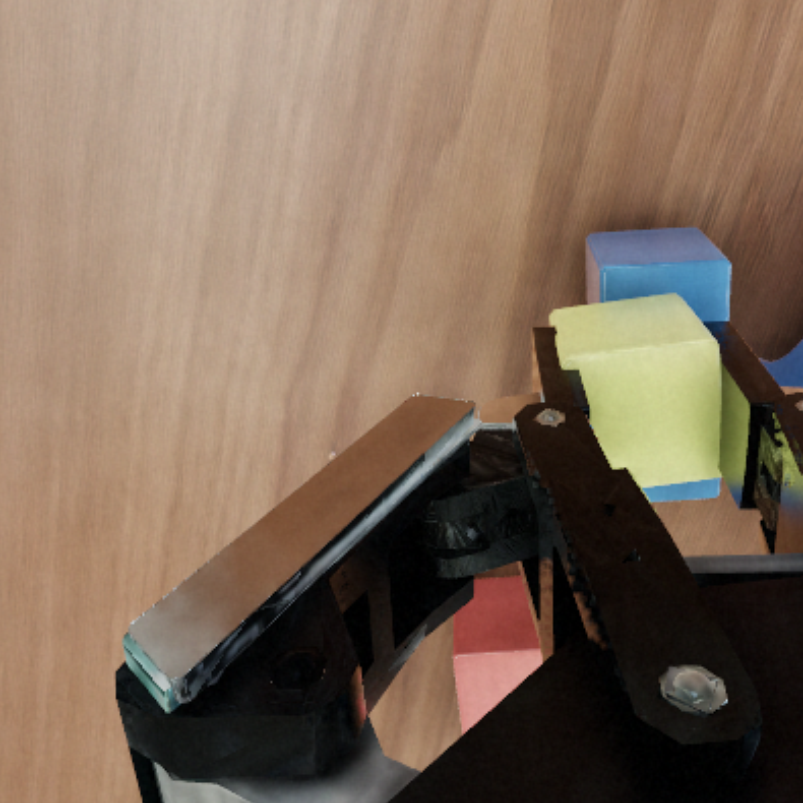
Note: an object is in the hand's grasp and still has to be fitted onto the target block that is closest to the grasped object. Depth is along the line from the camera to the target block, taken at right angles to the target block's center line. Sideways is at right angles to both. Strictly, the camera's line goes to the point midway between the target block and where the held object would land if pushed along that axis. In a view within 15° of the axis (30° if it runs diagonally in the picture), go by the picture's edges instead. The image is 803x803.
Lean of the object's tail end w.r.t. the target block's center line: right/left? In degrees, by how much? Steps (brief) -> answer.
Leading end at (620, 361)
20 mm back along its center line: (638, 397)
If it were straight, that would be at (637, 402)
The difference has a component of 2.4 px right
At about 5.11 px/mm, that's 2.4 / 5.11 = 0.5 mm
Its tail end leans asin(0.5 / 20) = 1° that way, so its leading end points left
Answer: Right, 1°
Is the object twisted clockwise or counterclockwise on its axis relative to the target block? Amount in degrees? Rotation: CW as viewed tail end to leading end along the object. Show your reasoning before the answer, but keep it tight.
Across its leading end, its midline runs from (555, 370) to (686, 351)
Matched to the target block, that would run from (555, 365) to (686, 357)
So it's rolled about 5° counterclockwise
Answer: Counterclockwise, 5°
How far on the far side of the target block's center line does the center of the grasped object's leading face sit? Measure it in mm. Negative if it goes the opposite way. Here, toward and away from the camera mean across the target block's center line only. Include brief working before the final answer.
Leading end at (620, 361), target block at (664, 390)
Gap along the axis ≈ 1.0 mm
Pushed straight on, it lands at (620, 359)
Its miss has a component of 45.9 px to the near side
Scale that way ≈ 4.01 px/mm
Offset = 45.9 / 4.01 = 11.4 mm
Answer: -11.4
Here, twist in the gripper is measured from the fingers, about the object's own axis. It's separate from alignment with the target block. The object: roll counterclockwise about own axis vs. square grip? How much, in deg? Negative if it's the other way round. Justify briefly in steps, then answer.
Across its leading end, its midline runs from (555, 370) to (686, 351)
Square in the fingers, that would run from (554, 363) to (686, 359)
So it's rolled about 7° counterclockwise
Answer: 7
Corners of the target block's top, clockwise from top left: (600, 267), (733, 259), (721, 500), (602, 507)
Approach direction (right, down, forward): [-0.01, -0.35, 0.94]
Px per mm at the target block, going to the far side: 3.9
